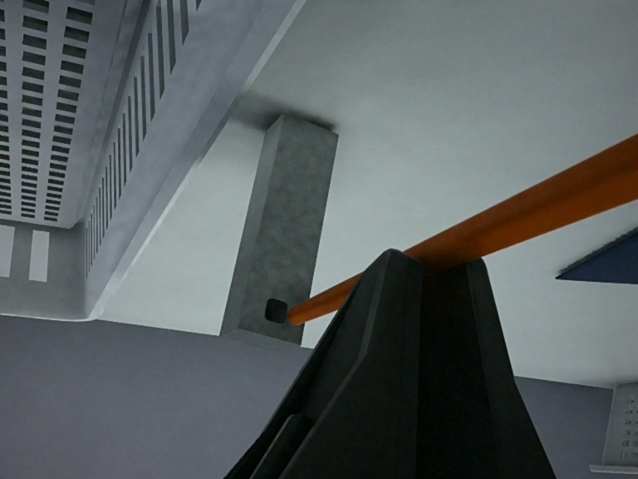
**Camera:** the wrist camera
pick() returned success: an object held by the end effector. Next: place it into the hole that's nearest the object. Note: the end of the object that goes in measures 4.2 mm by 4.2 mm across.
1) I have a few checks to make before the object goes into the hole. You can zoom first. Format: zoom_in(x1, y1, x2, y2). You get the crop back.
zoom_in(240, 280, 340, 380)
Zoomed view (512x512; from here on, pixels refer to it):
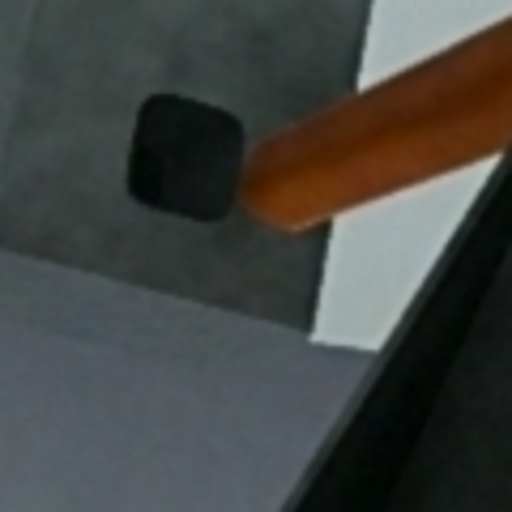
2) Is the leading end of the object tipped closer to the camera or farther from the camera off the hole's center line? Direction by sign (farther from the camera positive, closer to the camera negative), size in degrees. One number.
-1
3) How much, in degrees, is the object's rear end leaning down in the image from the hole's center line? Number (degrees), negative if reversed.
-1
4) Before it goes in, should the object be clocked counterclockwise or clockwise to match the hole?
counterclockwise
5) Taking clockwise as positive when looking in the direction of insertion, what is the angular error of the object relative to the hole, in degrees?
14°
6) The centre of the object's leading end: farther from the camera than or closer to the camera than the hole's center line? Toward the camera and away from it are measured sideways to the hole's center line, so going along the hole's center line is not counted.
farther
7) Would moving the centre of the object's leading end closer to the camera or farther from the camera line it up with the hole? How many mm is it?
closer, 2 mm
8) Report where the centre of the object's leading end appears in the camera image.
(275, 186)
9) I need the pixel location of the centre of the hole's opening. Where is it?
(186, 157)
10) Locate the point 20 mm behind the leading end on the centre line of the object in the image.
(456, 107)
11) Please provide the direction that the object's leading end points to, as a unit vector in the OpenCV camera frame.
[-0.44, 0.28, 0.85]
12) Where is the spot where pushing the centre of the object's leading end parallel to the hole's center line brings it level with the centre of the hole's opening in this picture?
(242, 199)
